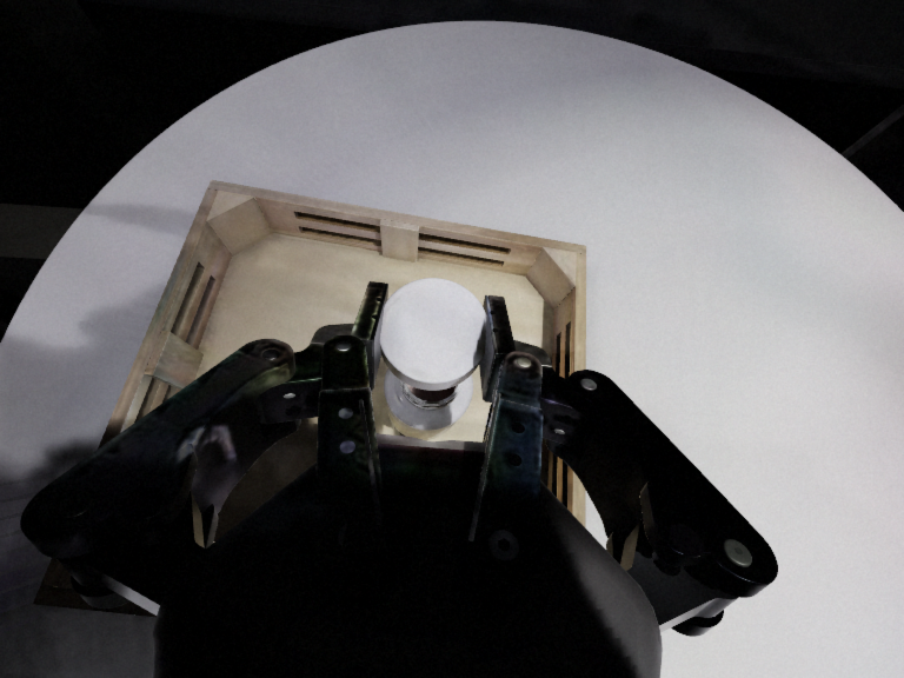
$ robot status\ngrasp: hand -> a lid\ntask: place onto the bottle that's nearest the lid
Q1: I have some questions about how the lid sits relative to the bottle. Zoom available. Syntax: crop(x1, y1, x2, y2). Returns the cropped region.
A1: crop(340, 290, 540, 490)
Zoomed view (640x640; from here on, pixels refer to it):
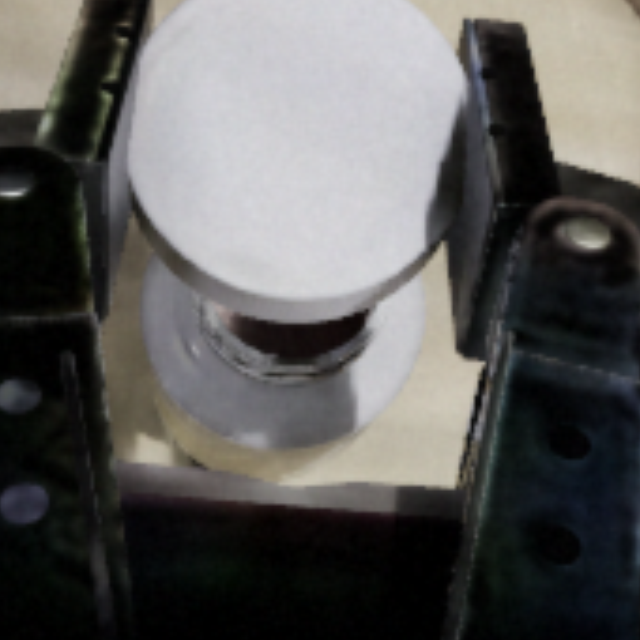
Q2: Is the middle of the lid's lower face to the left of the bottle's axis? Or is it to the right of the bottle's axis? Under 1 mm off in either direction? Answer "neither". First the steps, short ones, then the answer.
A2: Leading end at (295, 155), bottle at (295, 270)
Gap along the axis ≈ 77.0 mm
Pushed straight on, it lands at (265, 306)
Its miss has a component of 29.1 px left
Scale that way ≈ 5.71 px/mm
Offset = 29.1 / 5.71 = 5.1 mm
Answer: left
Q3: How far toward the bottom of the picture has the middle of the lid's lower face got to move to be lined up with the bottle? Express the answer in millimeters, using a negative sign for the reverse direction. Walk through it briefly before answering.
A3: Leading end at (295, 155), bottle at (295, 270)
Gap along the axis ≈ 77.0 mm
Pushed straight on, it lands at (265, 306)
Its miss has a component of 37.1 px toward the bottom of the picture
Scale that way ≈ 5.56 px/mm
Offset = 37.1 / 5.56 = 6.7 mm
Answer: -6.7
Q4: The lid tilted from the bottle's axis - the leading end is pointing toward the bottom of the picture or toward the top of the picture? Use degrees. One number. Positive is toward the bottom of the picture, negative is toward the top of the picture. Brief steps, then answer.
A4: Leading end at (295, 155)
10 mm back along its center line: (301, 127)
If it were straight, that would be at (301, 124)
The difference has a component of 2.5 px toward the bottom of the picture
At about 8.39 px/mm, that's 2.5 / 8.39 = 0.3 mm
Its tail end leans asin(0.3 / 10) = 2° that way, so its leading end points toward the top of the picture
Answer: -2
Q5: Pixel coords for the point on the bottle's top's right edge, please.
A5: (393, 272)
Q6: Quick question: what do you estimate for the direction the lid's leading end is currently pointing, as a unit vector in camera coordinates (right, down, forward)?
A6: [-0.11, 0.31, 0.94]
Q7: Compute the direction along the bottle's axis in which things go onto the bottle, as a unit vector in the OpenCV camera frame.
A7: [-0.11, 0.34, 0.93]
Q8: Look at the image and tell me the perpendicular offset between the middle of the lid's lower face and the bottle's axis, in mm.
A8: 8.4 mm
